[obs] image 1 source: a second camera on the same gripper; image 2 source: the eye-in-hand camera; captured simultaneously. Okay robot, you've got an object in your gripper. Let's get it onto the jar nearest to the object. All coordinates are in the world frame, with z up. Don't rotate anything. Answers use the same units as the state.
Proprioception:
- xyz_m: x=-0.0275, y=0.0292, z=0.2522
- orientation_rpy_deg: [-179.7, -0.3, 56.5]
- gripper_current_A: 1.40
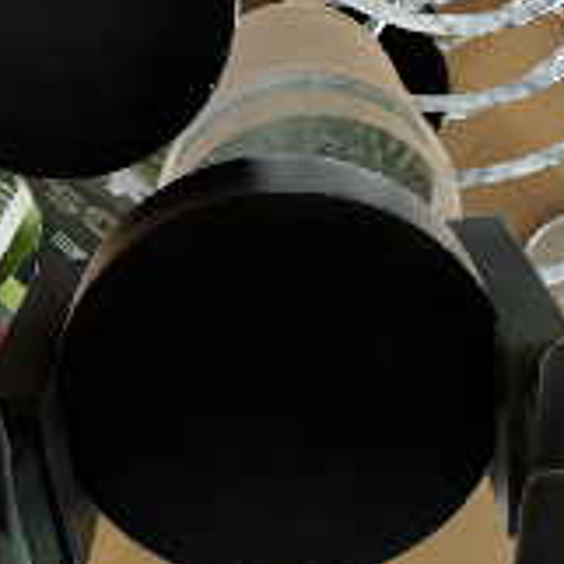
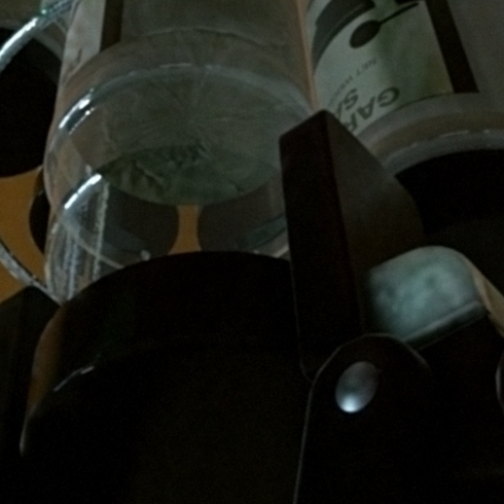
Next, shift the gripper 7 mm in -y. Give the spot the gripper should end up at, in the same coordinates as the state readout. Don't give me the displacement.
x=-0.0275, y=0.0222, z=0.2522
